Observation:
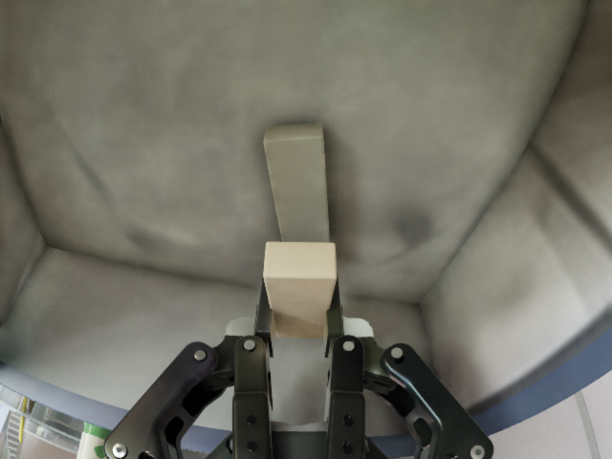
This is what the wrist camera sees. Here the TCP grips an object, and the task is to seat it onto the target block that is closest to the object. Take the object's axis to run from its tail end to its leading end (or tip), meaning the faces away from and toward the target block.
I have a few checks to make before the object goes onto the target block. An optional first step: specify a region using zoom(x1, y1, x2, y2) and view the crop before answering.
zoom(170, 70, 480, 380)
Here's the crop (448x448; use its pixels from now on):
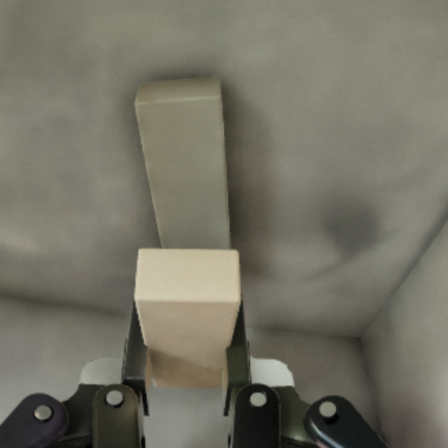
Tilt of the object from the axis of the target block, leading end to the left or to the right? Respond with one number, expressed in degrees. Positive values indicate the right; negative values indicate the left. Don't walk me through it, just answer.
0
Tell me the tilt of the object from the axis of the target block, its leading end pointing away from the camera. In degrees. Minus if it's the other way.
-12
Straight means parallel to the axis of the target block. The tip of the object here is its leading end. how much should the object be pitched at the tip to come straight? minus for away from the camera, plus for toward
-12°
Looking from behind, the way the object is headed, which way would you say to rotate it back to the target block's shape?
Counterclockwise.
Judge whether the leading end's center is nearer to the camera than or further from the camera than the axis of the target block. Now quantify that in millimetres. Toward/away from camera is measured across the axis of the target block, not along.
22.1 mm further
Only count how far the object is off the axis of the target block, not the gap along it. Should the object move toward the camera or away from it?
toward
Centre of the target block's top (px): (190, 201)
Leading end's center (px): (187, 312)
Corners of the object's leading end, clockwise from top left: (138, 246), (239, 248), (219, 353), (155, 352)
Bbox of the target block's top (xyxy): [132, 94, 232, 279]
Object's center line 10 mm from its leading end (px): (187, 342)
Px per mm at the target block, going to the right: 3.1
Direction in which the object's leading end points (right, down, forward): [0.01, -0.81, 0.58]
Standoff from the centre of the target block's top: 28.2 mm
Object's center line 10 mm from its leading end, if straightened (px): (187, 338)
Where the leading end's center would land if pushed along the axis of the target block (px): (189, 249)
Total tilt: 12°
